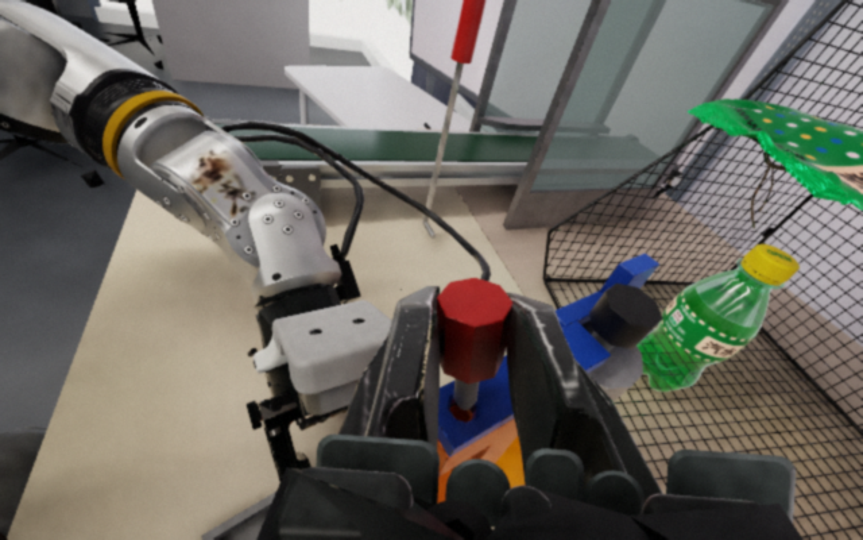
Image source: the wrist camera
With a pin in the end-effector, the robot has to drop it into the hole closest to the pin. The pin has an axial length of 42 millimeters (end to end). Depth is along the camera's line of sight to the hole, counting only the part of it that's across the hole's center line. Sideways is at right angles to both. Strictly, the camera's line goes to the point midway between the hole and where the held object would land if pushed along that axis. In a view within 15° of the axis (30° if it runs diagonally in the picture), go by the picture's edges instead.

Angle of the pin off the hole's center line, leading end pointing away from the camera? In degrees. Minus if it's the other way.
-2
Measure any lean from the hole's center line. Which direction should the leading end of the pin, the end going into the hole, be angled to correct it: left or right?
left
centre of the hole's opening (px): (464, 407)
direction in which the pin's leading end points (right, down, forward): [-0.01, 0.81, 0.58]
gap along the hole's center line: 0.1 cm
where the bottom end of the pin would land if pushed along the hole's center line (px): (463, 406)
